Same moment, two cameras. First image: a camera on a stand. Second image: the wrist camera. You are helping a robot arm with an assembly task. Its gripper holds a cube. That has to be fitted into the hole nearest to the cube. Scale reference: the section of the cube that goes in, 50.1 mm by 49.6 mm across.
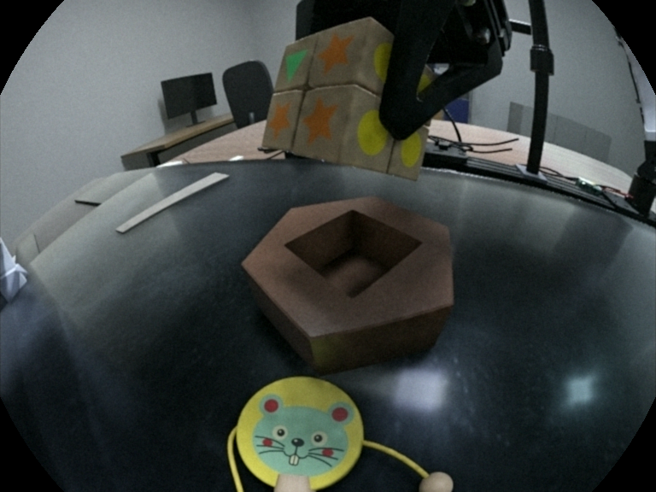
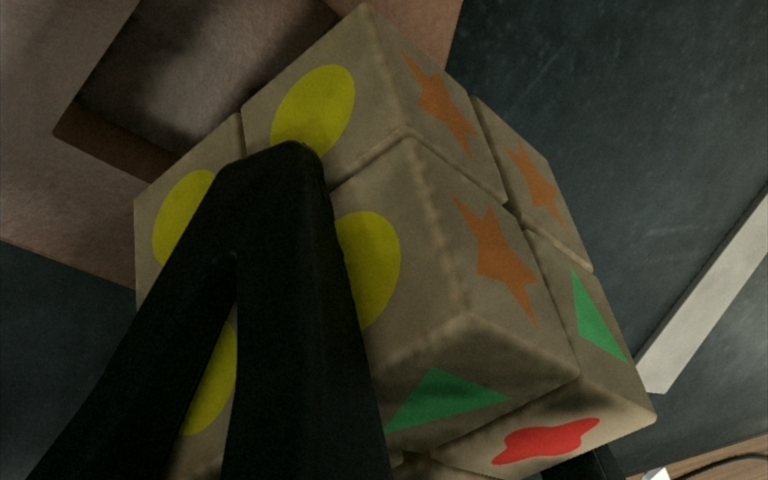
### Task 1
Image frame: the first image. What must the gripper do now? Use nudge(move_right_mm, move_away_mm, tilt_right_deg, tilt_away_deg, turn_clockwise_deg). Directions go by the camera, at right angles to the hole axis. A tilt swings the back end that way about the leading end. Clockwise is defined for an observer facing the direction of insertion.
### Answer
nudge(5.0, 1.8, -16, -18, 0)
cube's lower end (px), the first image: (338, 163)
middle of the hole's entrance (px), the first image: (353, 243)
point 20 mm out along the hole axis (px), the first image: (352, 209)
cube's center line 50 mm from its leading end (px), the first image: (364, 56)
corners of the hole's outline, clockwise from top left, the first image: (282, 245), (353, 208), (423, 242), (352, 299)
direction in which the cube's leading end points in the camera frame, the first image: [-0.22, 0.92, 0.33]
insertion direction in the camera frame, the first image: [0.08, 0.80, 0.60]
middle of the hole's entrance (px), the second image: (237, 90)
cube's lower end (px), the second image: (350, 172)
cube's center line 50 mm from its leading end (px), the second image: (416, 463)
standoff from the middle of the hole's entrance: 43.4 mm
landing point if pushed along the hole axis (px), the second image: (258, 77)
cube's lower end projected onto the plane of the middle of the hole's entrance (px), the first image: (343, 246)
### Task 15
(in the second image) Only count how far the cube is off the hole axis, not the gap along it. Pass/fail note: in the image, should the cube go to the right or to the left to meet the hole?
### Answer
To the left
